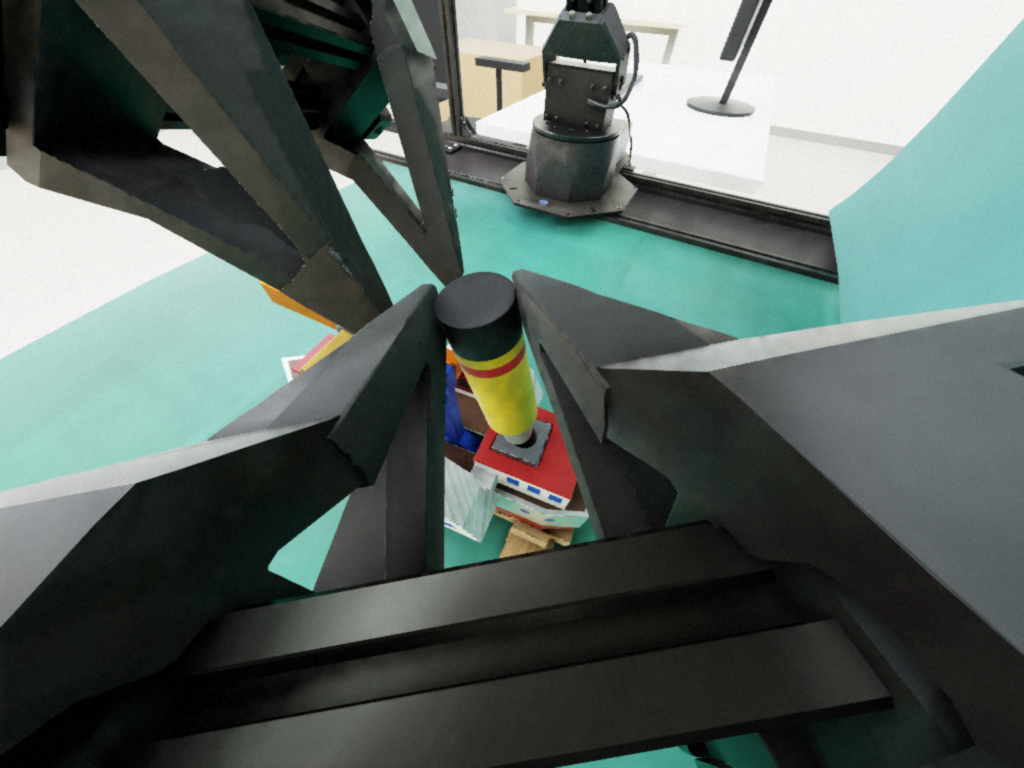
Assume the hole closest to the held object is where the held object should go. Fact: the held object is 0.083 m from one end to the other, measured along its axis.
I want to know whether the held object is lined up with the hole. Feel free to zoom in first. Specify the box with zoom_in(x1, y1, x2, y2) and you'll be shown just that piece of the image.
zoom_in(440, 360, 580, 500)
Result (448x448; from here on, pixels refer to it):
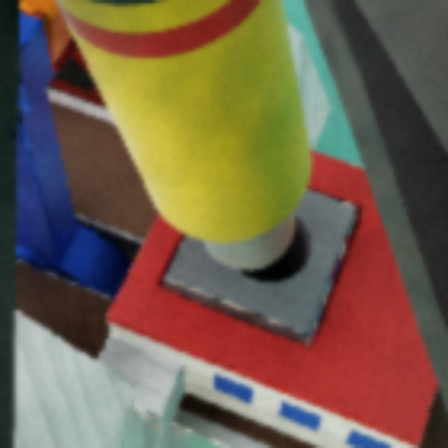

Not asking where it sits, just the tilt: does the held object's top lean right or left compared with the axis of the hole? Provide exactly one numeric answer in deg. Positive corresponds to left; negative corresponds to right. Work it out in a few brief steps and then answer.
Lower end at (251, 234)
50 mm back along its center line: (187, 38)
If it were straight, that would be at (271, 24)
The difference has a component of 81.1 px left
At about 9.15 px/mm, that's 81.1 / 9.15 = 8.9 mm
Its top leans asin(8.9 / 50) = 10° that way, so its lower end points right
Answer: +10

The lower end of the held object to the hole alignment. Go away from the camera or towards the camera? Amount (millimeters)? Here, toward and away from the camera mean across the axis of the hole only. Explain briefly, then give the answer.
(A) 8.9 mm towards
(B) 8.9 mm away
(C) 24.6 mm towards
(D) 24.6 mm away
Lower end at (251, 234), hole at (268, 242)
Gap along the axis ≈ 19.8 mm
Pushed straight in, it lands at (246, 288)
Its miss has a component of 48.1 px towards the camera
Scale that way ≈ 5.42 px/mm
Offset = 48.1 / 5.42 = 8.9 mm
Answer: B

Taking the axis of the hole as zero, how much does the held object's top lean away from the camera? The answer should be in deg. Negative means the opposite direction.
-3

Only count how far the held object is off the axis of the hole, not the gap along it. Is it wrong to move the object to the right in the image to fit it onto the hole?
No

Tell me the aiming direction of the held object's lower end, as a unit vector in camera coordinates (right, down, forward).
[0.16, 0.56, 0.82]

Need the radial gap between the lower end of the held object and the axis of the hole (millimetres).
9.3
